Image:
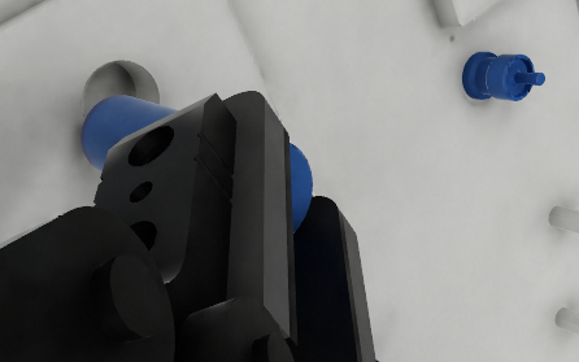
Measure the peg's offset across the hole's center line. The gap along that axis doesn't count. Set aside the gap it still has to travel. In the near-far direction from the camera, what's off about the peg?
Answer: It's too near the camera.
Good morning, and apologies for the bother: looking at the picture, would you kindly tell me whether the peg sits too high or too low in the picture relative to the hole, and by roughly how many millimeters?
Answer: Too low, by 6.6 mm
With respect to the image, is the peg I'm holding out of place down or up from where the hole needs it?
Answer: down
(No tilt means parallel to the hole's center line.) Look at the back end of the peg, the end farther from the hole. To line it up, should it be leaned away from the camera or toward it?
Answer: Toward it
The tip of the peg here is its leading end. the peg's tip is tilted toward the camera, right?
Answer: yes
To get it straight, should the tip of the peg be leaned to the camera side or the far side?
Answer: Lean it 6° to the far side.
